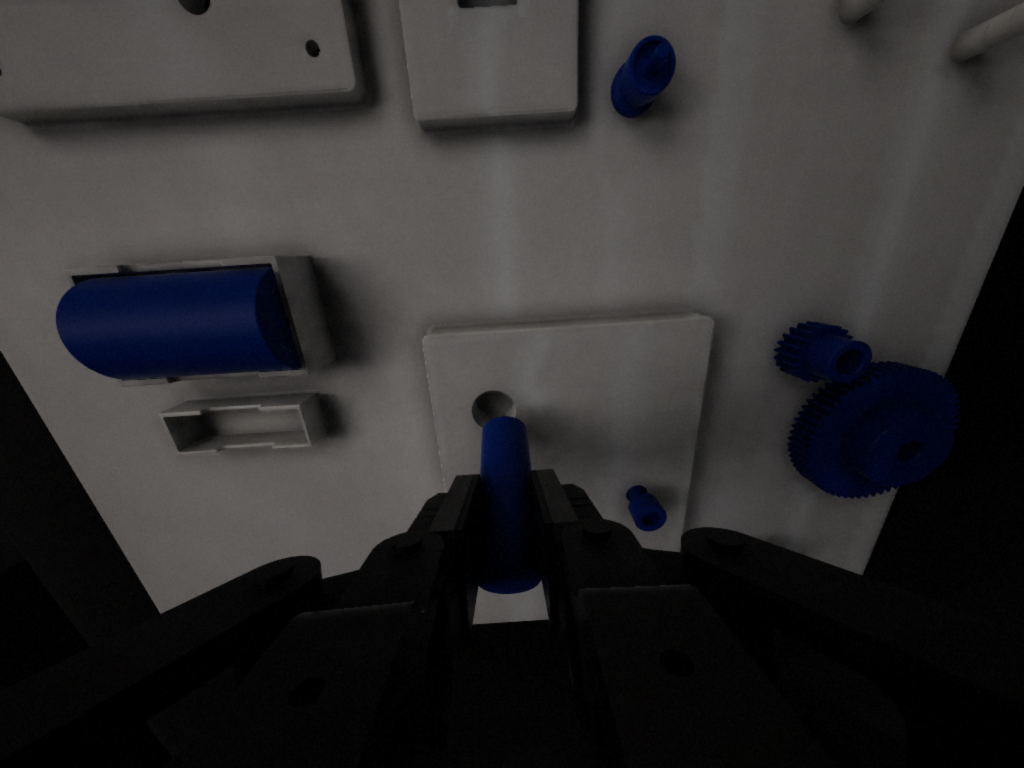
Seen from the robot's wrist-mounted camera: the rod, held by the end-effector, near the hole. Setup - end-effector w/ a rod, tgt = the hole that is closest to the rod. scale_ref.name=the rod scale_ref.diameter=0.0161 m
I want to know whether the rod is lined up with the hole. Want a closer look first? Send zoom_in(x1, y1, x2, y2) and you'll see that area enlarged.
zoom_in(380, 340, 700, 660)
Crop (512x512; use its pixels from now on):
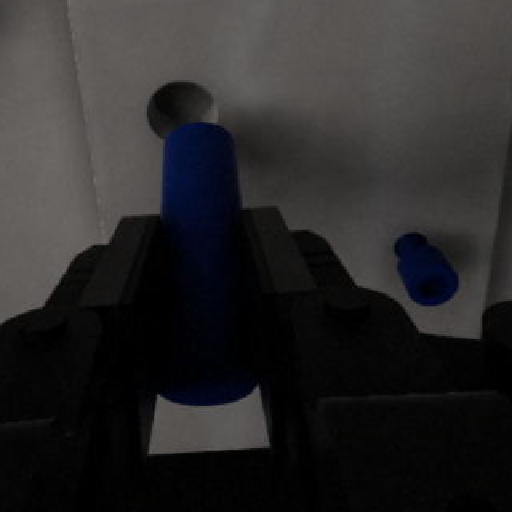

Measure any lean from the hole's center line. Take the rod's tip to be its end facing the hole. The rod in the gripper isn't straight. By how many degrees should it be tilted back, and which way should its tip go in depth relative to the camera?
18°, tip away from the camera

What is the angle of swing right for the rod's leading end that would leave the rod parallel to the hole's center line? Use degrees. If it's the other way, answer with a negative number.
2

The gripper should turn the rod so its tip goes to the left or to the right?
So the tip goes to the right.

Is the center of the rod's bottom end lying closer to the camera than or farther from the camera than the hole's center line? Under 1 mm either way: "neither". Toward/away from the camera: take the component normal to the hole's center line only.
Farther

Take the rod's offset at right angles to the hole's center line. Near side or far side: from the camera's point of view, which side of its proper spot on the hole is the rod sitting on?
Far side

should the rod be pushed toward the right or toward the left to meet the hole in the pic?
toward the left
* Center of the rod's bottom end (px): (199, 146)
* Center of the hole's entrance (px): (182, 113)
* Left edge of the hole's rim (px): (147, 113)
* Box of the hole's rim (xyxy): [147, 81, 217, 144]
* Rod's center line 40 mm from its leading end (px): (204, 325)
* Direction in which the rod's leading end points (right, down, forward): [-0.04, -0.62, 0.78]
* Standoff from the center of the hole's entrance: 12 mm
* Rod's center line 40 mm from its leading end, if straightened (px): (200, 272)
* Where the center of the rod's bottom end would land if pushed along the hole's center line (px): (199, 123)
